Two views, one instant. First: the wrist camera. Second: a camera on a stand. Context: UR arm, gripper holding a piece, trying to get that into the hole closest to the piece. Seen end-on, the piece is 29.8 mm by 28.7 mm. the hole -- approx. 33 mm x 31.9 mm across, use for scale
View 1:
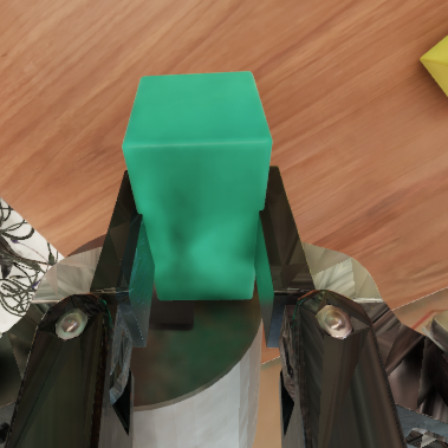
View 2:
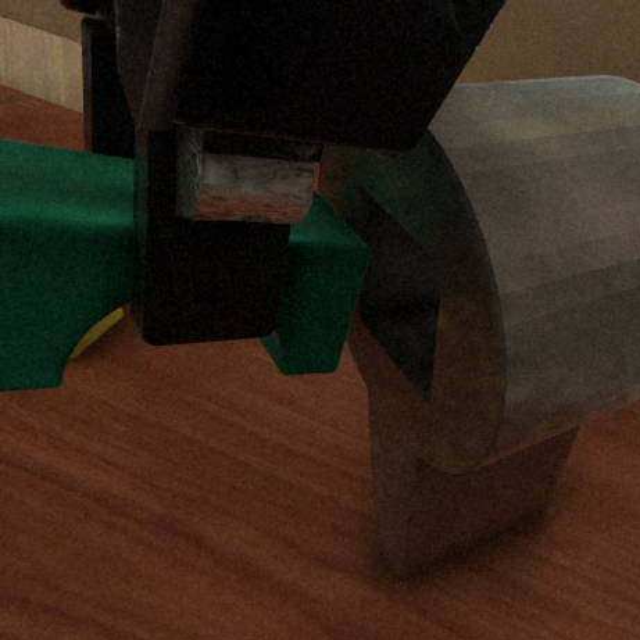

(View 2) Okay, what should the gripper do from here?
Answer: Swing the piece's tail end 13.4° toward the bottom of the picture and 10.1° further from the camera, pivoting on its leading end. Shift the piece 6.6 mm toward the bottom of the picture and 18.6 mm nearer to the camera. Then push it straight in.

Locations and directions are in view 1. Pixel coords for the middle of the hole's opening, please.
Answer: (147, 286)

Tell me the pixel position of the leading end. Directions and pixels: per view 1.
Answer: (203, 258)

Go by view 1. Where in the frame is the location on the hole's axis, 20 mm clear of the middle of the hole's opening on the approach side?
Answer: (140, 236)

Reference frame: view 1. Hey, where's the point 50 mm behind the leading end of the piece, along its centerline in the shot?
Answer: (197, 138)

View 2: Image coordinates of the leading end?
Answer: (325, 279)

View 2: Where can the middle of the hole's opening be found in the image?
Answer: (395, 297)

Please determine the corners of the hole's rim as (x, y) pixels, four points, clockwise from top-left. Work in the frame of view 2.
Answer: (358, 183), (442, 268), (429, 407), (359, 318)

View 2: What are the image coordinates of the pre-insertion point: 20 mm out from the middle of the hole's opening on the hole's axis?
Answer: (295, 321)

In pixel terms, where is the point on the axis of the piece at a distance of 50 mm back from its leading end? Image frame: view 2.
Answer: (37, 265)

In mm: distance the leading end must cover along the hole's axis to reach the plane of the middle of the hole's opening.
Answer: 6.4 mm

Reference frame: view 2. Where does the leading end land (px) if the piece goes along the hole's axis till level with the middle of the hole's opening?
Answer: (353, 273)

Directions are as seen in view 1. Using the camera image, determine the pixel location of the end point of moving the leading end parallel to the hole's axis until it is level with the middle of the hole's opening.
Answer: (204, 273)

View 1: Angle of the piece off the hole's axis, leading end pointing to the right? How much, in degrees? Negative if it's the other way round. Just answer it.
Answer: 2.1

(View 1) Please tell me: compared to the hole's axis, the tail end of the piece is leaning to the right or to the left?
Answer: Left

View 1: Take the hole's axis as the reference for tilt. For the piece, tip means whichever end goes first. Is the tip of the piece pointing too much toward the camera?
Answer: No
